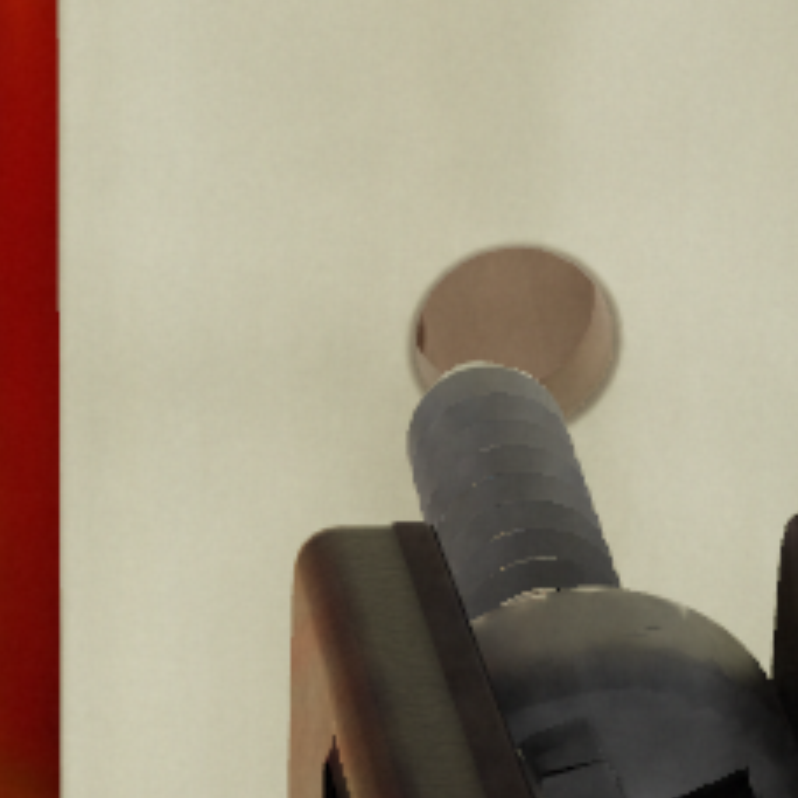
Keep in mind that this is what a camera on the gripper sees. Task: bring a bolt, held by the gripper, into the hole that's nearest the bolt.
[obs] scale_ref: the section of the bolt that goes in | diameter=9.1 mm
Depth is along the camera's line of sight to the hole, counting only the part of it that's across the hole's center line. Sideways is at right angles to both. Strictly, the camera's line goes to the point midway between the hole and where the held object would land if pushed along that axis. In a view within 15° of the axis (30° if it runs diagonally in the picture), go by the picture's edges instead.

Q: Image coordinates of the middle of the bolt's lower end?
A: (475, 405)
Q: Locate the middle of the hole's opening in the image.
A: (514, 343)
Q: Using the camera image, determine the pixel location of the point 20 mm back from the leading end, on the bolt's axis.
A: (521, 560)
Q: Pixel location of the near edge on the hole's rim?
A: (485, 255)
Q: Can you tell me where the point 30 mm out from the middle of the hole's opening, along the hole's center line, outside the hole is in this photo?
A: (580, 529)
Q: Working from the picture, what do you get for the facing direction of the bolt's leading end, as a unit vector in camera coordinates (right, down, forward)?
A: [0.04, -0.42, 0.91]
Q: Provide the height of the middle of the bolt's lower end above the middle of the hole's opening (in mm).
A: 13.1
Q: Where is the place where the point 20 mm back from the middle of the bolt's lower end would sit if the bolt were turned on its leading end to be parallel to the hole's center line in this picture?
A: (516, 537)
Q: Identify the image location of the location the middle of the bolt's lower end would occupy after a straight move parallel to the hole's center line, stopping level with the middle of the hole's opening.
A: (452, 330)
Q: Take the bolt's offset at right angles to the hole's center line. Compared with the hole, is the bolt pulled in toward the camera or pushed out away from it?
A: Pulled in
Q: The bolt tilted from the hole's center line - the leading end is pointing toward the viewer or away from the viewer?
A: Toward
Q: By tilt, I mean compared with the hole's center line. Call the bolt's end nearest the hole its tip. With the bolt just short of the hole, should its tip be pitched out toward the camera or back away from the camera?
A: Back away from the camera
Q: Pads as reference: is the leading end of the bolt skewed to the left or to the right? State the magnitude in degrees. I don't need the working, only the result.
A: 1° right
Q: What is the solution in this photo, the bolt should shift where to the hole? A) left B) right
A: B
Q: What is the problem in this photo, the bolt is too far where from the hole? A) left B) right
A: A
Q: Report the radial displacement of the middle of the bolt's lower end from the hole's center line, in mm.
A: 3.9
